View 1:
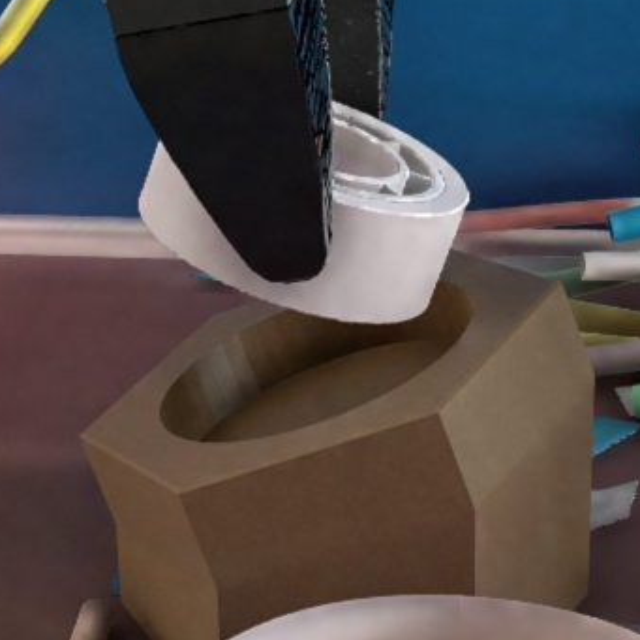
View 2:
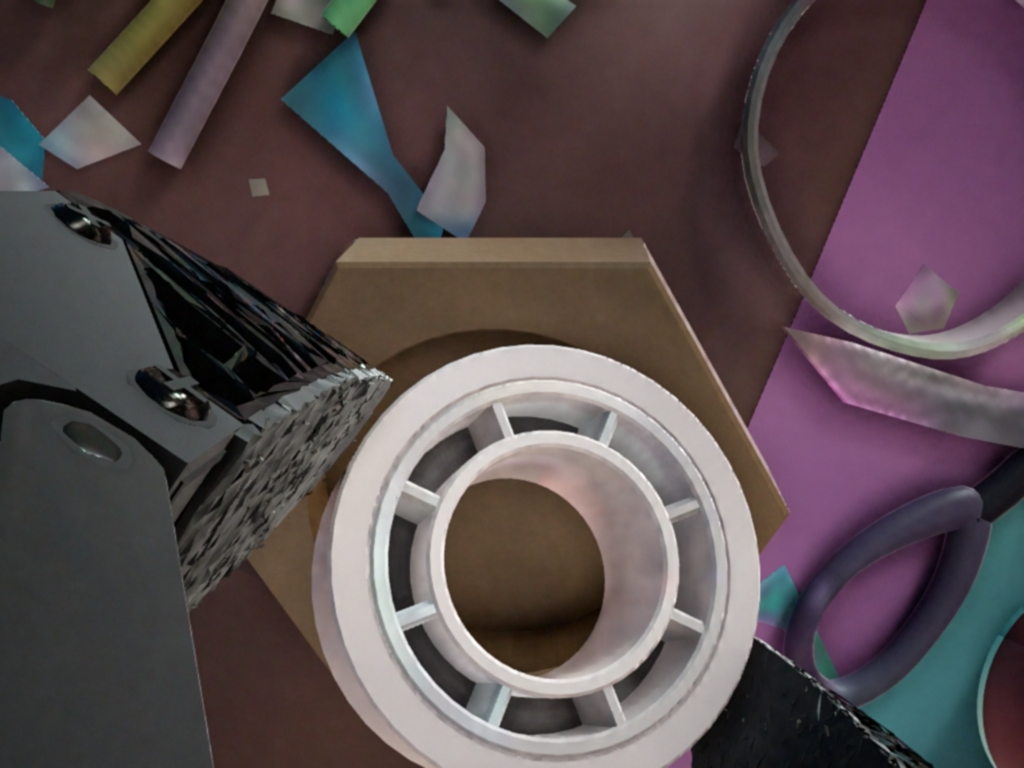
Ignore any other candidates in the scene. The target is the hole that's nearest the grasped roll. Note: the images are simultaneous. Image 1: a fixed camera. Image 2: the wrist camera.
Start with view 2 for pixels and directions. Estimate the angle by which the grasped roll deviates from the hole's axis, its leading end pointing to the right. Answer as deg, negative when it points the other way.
-14
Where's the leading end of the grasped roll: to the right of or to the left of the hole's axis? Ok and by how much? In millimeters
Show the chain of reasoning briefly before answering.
Leading end at (510, 577), hole at (495, 511)
Gap along the axis ≈ 21.0 mm
Pushed straight in, it lands at (516, 508)
Its miss has a component of 20.2 px to the right
Scale that way ≈ 6.59 px/mm
Offset = 20.2 / 6.59 = 3.1 mm
So: Right, 3.1 mm
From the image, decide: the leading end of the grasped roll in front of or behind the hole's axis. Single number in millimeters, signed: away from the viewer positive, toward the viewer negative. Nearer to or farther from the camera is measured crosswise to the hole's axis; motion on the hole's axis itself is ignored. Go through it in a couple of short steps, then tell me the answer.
View 2: leading end at (510, 577), hole at (495, 511)
View 1: leading end at (283, 250), hole at (315, 357)
Let g be the gap along the axis, d the offset away from view 2's camera, and s the offset to the right in view 2
s ≈ 3.1 mm
In view 2 it looks 8.3 mm out along the axis: 0.44 g + 0.9 d - 0.02 s = 8.3
In view 1 it looks 18.7 mm out along the axis: 0.94 g - 0.08 d - 0.34 s = 18.7
Solving: g = 20.9 mm, d = -0.9 mm
So: -0.9
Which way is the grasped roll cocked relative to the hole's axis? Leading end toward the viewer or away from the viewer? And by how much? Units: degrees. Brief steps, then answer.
Leading end at (510, 577)
20 mm back along its center line: (556, 559)
If it were straight, that would be at (502, 663)
The difference has a component of 89.0 px toward the viewer
At about 7.65 px/mm, that's 89.0 / 7.65 = 11.6 mm
Its rear end leans asin(11.6 / 20) = 35° that way, so its leading end points away from the viewer
So: Away, 35°
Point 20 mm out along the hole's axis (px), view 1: (275, 255)
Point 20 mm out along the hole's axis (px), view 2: (486, 577)
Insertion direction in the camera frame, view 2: [0.04, -0.32, 0.95]
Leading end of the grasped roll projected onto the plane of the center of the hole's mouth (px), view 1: (326, 359)
